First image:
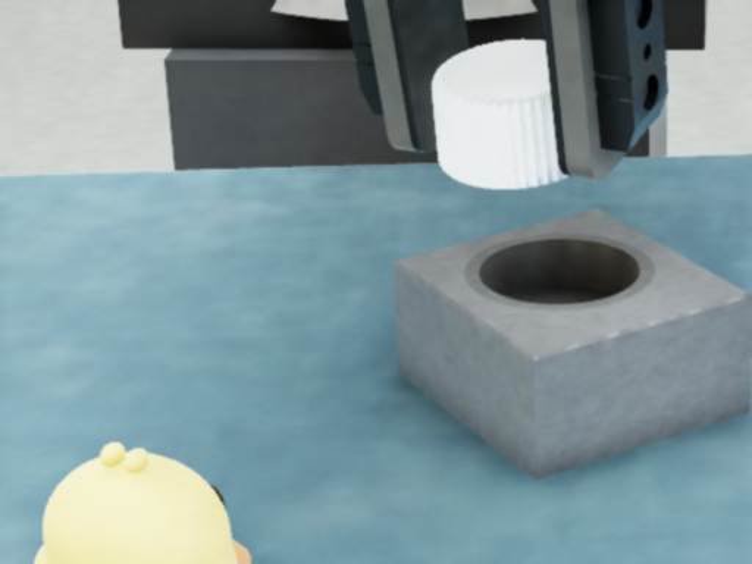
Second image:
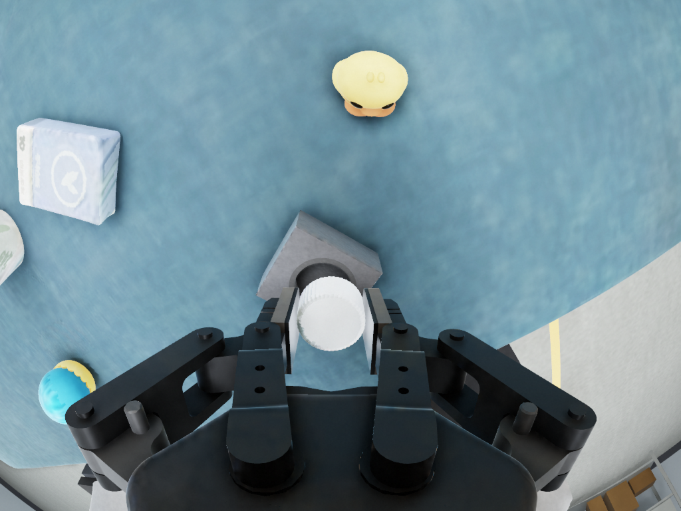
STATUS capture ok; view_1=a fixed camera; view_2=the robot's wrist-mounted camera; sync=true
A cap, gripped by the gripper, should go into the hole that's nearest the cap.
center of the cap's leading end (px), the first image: (518, 152)
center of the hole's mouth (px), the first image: (559, 270)
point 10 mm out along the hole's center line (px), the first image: (558, 222)
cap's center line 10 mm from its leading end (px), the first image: (514, 104)
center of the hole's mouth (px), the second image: (322, 288)
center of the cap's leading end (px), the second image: (331, 305)
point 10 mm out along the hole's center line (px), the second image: (322, 298)
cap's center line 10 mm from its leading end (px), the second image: (331, 316)
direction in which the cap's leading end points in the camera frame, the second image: [-0.02, -0.33, 0.94]
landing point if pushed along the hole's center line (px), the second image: (331, 278)
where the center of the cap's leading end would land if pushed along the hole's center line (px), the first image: (521, 278)
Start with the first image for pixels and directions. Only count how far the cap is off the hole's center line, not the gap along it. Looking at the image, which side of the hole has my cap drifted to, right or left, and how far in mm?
Left, 7.1 mm
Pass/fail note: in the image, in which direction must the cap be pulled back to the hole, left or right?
Right
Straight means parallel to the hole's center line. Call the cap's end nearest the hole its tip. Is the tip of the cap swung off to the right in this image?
Yes.
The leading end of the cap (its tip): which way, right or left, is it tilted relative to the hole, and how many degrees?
Right, 4°
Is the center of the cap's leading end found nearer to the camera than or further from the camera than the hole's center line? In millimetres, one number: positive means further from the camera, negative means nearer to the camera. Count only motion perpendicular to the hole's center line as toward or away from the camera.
-3.4
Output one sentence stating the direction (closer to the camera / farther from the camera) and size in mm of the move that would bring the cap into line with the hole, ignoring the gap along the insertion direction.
Move it 3.4 mm farther from the camera.
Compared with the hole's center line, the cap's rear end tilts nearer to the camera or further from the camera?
nearer
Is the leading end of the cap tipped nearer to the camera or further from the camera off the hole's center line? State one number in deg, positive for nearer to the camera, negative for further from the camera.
-6
